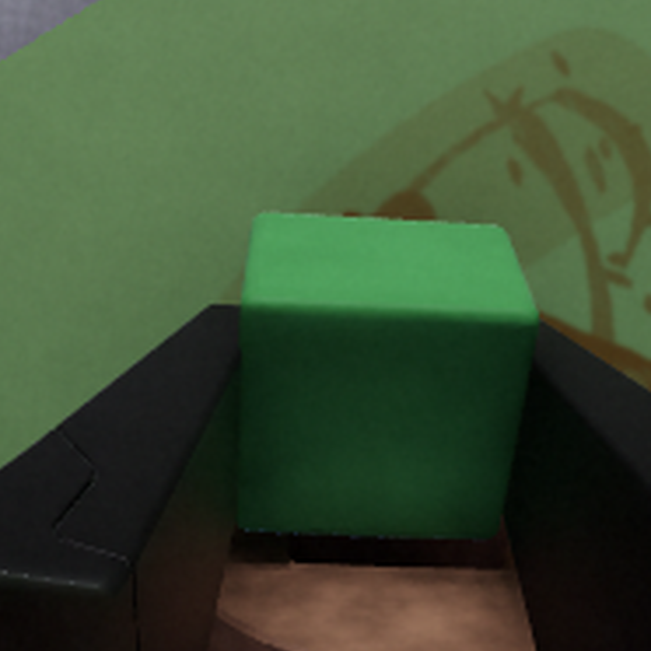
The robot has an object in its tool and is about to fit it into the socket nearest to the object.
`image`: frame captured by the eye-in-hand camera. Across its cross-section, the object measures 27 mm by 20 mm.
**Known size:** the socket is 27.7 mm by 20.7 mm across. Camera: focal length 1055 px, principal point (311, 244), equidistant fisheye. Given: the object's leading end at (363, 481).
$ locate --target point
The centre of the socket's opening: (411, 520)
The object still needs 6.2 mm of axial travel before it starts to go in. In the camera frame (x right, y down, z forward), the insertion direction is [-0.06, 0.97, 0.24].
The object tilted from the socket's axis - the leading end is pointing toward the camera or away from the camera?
away

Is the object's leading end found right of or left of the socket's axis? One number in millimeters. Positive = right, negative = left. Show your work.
Leading end at (363, 481), socket at (411, 520)
Gap along the axis ≈ 6.2 mm
Pushed straight in, it lands at (359, 530)
Its miss has a component of 50.6 px left
Scale that way ≈ 8.93 px/mm
Offset = 50.6 / 8.93 = 5.7 mm
So: -5.7

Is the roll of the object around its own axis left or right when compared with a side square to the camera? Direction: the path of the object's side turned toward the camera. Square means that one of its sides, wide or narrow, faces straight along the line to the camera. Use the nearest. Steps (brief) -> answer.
Across its leading end, its midline runs from (238, 475) to (486, 485)
Square to the camera, that would run from (240, 467) to (487, 493)
So it's rolled about 6° right
So: right

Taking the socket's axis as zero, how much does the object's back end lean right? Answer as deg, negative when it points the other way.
1

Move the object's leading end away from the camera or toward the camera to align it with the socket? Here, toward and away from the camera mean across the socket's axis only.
away

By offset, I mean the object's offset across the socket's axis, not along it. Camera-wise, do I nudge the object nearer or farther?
farther

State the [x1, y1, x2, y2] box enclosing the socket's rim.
[288, 475, 548, 569]

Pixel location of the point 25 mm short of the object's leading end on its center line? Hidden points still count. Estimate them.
(385, 275)

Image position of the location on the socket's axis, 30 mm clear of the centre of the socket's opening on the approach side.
(437, 265)

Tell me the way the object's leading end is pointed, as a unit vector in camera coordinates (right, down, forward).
[-0.06, 0.91, 0.42]

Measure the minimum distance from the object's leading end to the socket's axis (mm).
6.7 mm
